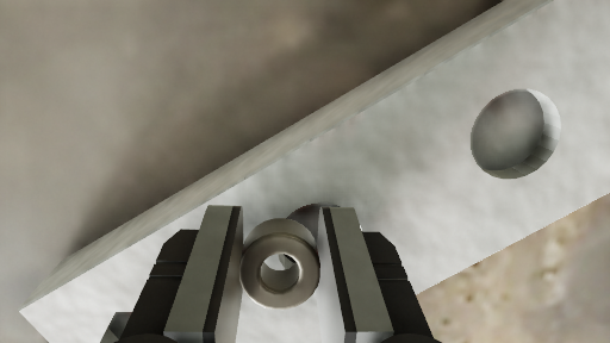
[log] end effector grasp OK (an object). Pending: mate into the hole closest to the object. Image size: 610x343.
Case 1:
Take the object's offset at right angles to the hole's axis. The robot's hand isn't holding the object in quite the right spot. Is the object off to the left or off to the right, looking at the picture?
It's off to the left.
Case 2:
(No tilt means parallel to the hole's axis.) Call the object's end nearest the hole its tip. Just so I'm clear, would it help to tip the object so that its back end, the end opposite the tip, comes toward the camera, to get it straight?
No
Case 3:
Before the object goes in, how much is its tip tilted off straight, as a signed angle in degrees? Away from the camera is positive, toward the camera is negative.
+6°
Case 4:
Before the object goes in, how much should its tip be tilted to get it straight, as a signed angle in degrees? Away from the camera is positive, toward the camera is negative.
-6°
